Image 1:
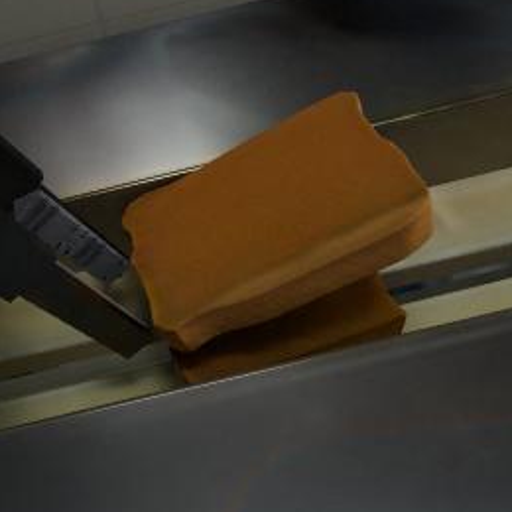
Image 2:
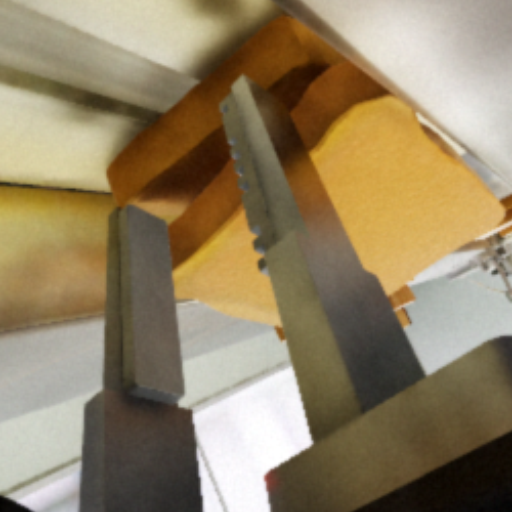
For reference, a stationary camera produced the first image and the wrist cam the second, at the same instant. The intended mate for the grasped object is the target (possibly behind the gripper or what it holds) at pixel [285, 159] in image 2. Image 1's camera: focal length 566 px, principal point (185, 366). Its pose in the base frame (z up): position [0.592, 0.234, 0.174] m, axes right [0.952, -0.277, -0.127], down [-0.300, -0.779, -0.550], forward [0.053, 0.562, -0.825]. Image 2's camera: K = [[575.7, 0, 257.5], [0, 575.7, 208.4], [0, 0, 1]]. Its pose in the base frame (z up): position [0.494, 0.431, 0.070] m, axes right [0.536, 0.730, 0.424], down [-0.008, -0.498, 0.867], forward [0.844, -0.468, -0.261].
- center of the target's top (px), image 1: (266, 282)
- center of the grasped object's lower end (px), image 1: (265, 235)
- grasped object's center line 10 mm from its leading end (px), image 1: (255, 214)
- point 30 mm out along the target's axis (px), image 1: (266, 219)
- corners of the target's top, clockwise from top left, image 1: (137, 252), (332, 193), (419, 317), (185, 392)
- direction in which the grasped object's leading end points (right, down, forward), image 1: [0.43, 0.54, 0.73]
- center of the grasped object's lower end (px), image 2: (326, 211)
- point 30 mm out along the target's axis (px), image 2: (332, 250)
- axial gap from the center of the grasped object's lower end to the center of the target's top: 19.7 mm
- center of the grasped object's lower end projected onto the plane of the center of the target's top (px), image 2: (295, 153)
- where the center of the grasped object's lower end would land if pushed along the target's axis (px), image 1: (266, 275)
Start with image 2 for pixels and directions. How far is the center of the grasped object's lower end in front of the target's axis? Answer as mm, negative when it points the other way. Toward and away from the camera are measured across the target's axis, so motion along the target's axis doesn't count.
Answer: 0.4
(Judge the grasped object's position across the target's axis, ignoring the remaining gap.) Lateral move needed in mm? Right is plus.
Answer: -3.6 mm
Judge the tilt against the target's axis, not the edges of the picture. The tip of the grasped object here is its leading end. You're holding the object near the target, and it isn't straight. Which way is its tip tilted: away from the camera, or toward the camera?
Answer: away
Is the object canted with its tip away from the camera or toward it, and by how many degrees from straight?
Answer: Tip away from the camera, 18°
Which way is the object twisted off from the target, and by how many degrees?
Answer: Clockwise, 5°
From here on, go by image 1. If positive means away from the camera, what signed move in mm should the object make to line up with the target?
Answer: -3.6 mm
